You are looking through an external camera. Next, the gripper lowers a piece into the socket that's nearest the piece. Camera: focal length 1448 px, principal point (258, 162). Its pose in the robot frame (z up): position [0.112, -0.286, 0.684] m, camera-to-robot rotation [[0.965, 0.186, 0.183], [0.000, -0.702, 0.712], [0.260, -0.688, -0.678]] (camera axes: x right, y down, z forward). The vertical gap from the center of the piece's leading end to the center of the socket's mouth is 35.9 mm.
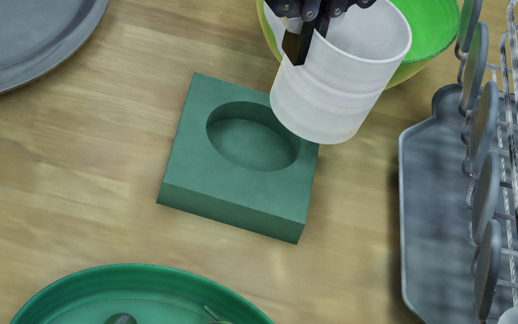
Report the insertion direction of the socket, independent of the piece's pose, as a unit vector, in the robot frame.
[0.00, 0.00, -1.00]
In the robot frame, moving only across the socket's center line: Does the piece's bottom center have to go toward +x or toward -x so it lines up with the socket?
-x
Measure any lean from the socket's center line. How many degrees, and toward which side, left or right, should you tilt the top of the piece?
3.3 degrees, left
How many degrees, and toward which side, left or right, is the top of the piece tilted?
3.3 degrees, right
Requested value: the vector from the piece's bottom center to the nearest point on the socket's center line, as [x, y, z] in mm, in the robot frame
[-32.4, 2.5, 0.0]
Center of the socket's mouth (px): (253, 135)
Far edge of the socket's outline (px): (266, 105)
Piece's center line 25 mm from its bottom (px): (326, 84)
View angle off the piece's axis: 49.1°
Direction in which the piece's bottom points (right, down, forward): [-0.31, 0.65, 0.69]
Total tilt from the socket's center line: 3.5°
